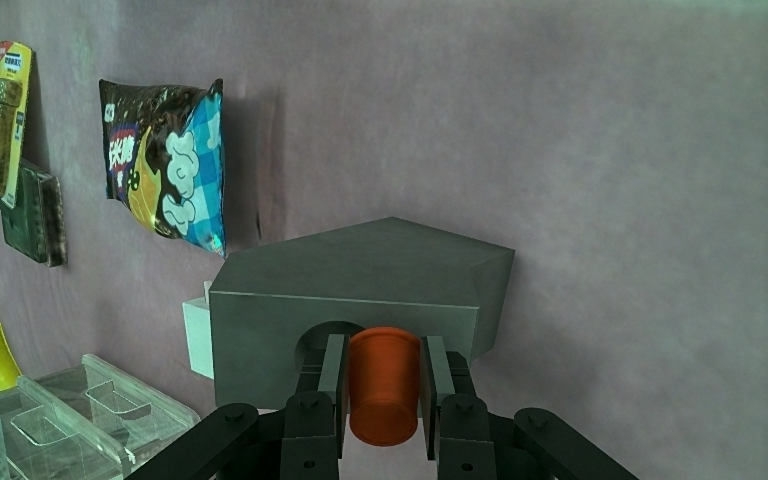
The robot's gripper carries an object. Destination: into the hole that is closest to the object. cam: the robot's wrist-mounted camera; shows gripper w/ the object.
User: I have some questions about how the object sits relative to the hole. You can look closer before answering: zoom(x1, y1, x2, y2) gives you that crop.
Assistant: zoom(250, 200, 530, 480)
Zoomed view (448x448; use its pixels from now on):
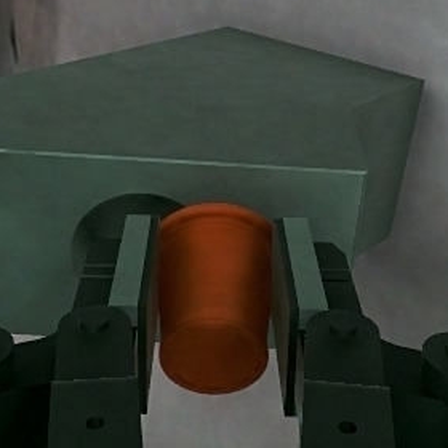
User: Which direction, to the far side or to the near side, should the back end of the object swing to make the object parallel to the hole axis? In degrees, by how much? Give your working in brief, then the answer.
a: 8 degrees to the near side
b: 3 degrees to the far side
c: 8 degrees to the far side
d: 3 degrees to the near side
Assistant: If it were straight, the object would be seen about 36° from end-on
It's seen about 44° from end-on
Its back end leans 44 - 36 = 8° to the far side, so its leading end points to the near side
Final answer: a
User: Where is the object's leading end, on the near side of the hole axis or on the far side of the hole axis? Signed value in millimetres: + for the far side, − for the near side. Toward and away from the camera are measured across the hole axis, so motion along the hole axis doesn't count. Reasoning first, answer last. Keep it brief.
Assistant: Leading end at (215, 255), hole at (142, 254)
Gap along the axis ≈ 7.0 mm
Pushed straight in, it lands at (215, 236)
Its miss has a component of 22.5 px to the near side
Scale that way ≈ 3.64 px/mm
Offset = 22.5 / 3.64 = 6.2 mm
Final answer: -6.2
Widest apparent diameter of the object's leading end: 141 px
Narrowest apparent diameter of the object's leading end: 103 px
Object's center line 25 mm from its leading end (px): (213, 344)
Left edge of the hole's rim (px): (70, 250)
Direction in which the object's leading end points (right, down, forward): [0.01, -0.54, 0.84]
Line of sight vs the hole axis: 36 degrees
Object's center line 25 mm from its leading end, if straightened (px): (215, 331)
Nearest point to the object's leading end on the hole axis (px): (139, 273)
